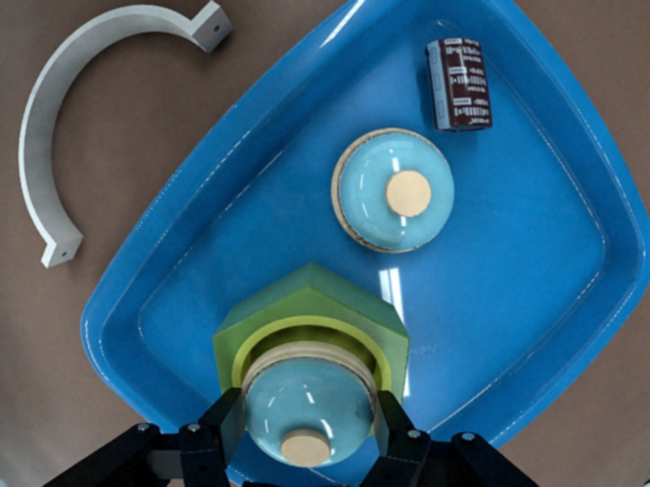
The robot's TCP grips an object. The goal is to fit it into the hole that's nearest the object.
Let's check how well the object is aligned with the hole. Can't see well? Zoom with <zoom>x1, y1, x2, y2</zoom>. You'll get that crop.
<zoom>140, 197, 430, 487</zoom>
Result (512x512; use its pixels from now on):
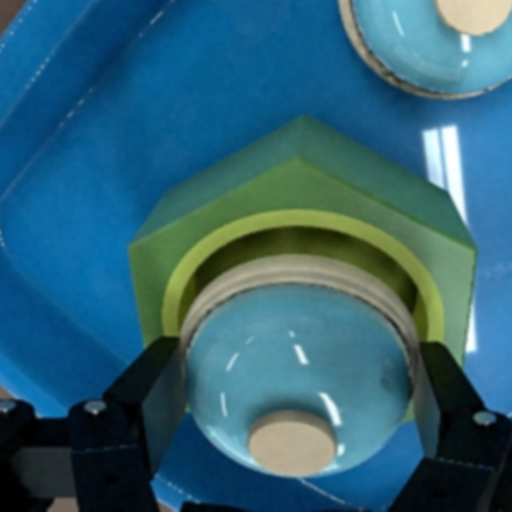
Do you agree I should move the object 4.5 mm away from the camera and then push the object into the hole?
Not yet. That move goes the wrong way. Shift the object 4.5 mm towards the camera. Then guide it straight in.
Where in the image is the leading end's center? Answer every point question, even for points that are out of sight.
[300, 353]
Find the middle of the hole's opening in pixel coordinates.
[301, 337]
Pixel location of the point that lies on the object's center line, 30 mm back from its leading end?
[293, 425]
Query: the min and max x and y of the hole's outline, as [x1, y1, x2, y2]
[178, 225, 428, 424]
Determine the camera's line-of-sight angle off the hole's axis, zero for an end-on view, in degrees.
36°
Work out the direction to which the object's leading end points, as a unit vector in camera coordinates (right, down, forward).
[0.01, -0.19, 0.98]
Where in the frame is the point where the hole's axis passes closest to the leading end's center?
[301, 341]
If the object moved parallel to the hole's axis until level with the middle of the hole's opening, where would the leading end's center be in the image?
[300, 349]
